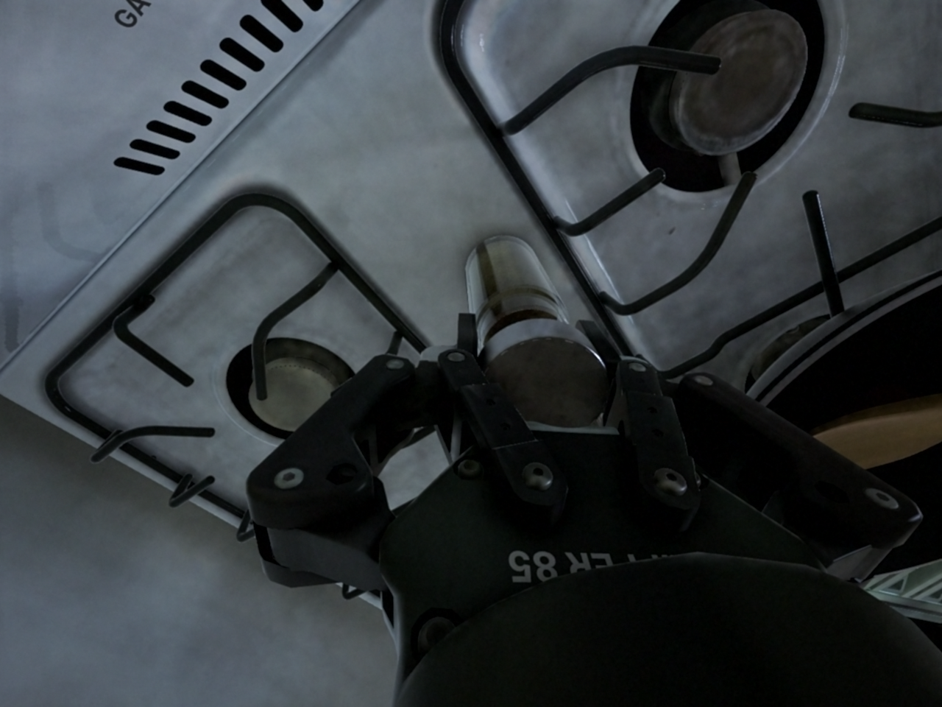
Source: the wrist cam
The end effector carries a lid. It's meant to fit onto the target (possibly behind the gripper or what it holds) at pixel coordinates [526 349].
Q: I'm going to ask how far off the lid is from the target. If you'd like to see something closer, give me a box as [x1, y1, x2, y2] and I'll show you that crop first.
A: [450, 250, 650, 450]
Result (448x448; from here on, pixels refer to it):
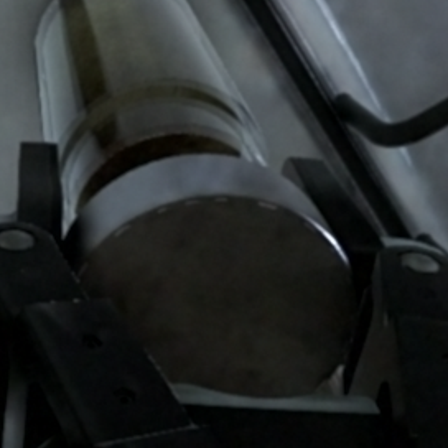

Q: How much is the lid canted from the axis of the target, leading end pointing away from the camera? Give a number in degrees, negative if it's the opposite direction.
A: 4

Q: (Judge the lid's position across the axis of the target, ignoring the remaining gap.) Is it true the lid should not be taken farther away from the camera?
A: No

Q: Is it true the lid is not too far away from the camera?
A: Yes
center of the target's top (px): [171, 222]
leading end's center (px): [191, 280]
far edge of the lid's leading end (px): [224, 385]
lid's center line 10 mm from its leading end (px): [202, 315]
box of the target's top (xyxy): [63, 124, 278, 309]
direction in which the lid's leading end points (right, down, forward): [-0.03, -0.47, 0.88]
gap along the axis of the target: 2.07 cm
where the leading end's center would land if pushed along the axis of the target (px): [170, 214]
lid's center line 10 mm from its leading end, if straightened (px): [203, 318]
